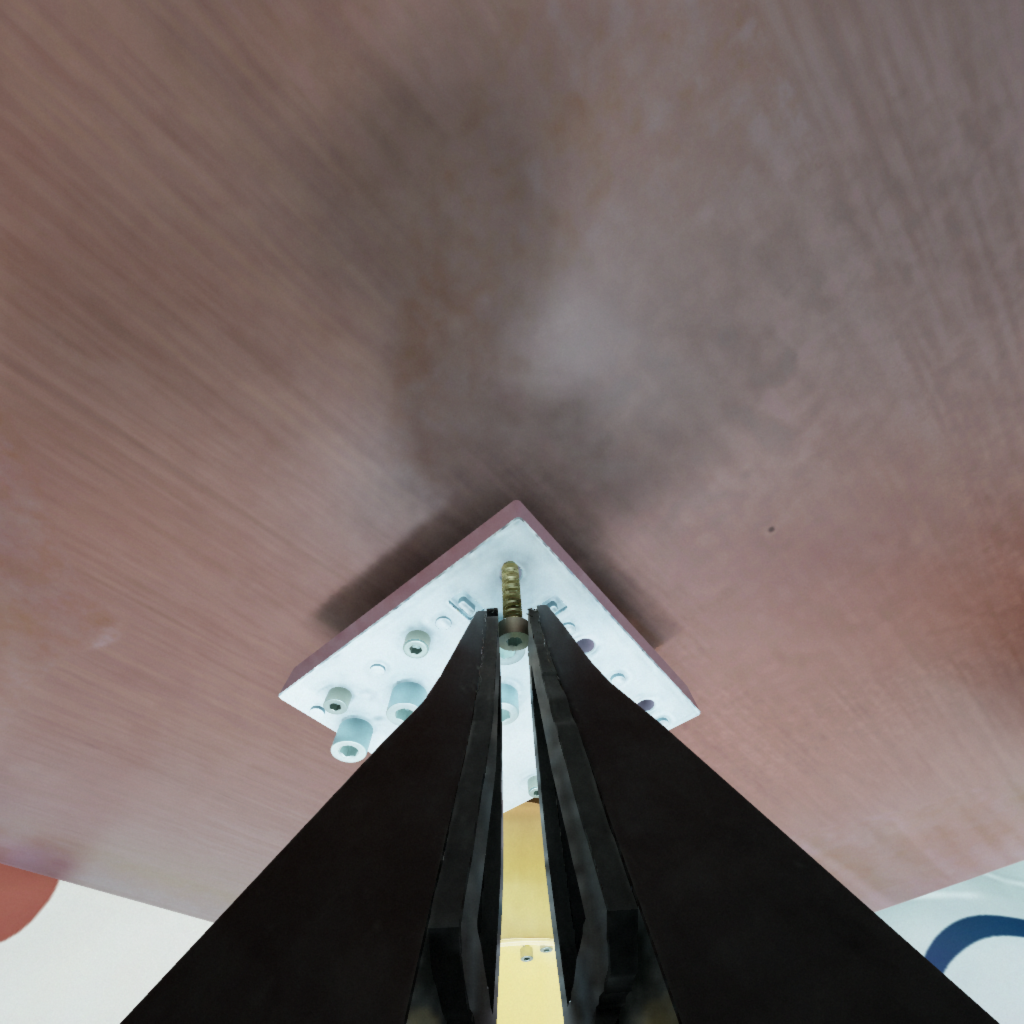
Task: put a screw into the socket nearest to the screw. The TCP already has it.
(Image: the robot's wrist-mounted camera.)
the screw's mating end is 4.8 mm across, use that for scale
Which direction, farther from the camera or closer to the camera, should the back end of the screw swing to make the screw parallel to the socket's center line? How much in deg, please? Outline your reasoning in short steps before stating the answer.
Leading end at [509, 564]
20 mm back along its center line: [513, 625]
If it were straight, that would be at [512, 612]
The difference has a component of 14.5 px farther from the camera
At about 3.17 px/mm, that's 14.5 / 3.17 = 4.6 mm
Its back end leans asin(4.6 / 20) = 13° that way, so its leading end points closer to the camera
Answer: 13 deg closer
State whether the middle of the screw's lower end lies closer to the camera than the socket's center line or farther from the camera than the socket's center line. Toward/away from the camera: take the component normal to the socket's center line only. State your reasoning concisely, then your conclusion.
Leading end at [509, 564], socket at [510, 573]
Gap along the axis ≈ 4.0 mm
Pushed straight in, it lands at [509, 557]
Its miss has a component of 16.9 px closer to the camera
Scale that way ≈ 2.8 px/mm
Offset = 16.9 / 2.8 = 6.0 mm
Answer: closer
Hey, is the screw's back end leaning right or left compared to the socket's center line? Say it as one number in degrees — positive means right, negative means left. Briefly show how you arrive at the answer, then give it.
Leading end at [509, 564]
20 mm back along its center line: [513, 625]
If it were straight, that would be at [512, 612]
The difference has a component of 0.1 px right
At about 4.12 px/mm, that's 0.1 / 4.12 = 0.0 mm
Its back end leans asin(0.0 / 20) = 0° that way
Answer: 0
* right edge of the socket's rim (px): [521, 573]
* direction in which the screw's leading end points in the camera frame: [-0.05, -0.64, 0.77]
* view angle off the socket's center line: 36 deg
